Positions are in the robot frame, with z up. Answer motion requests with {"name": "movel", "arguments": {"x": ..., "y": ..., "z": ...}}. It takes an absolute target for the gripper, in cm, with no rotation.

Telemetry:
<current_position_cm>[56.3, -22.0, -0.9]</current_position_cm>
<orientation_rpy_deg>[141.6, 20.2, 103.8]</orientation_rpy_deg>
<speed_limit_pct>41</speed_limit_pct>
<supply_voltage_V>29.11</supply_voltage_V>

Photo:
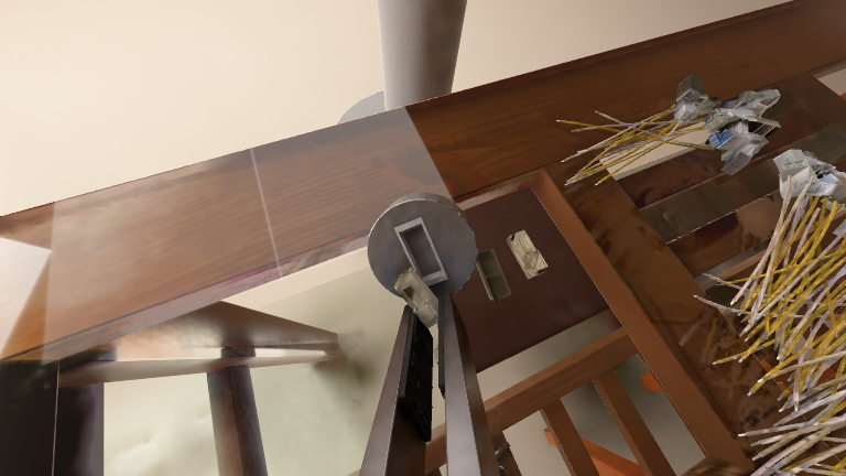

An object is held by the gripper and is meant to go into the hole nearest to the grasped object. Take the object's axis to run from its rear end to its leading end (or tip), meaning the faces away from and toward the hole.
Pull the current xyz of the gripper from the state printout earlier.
[56.3, -22.0, -0.9]
